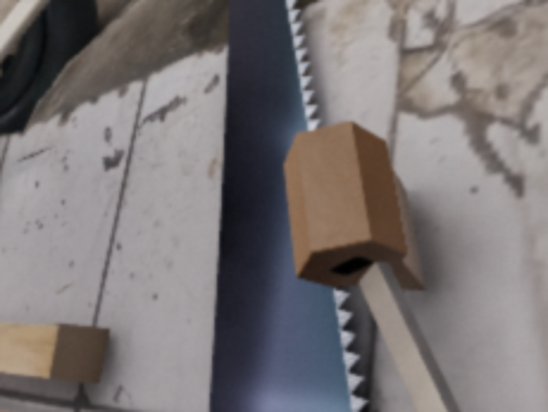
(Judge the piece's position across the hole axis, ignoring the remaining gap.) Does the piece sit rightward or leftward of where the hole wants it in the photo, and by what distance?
Rightward, 6 mm
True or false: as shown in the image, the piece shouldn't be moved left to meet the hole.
False
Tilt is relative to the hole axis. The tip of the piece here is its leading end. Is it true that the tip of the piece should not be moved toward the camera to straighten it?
No
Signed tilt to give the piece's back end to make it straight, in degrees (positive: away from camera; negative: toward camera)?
+4°
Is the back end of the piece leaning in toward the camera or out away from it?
toward
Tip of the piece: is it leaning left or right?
Left.
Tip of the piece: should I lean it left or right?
Right.
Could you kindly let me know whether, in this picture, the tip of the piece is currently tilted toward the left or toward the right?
The tip is tilted toward the left.
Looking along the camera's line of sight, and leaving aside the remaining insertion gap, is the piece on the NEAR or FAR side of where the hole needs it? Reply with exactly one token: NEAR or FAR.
NEAR
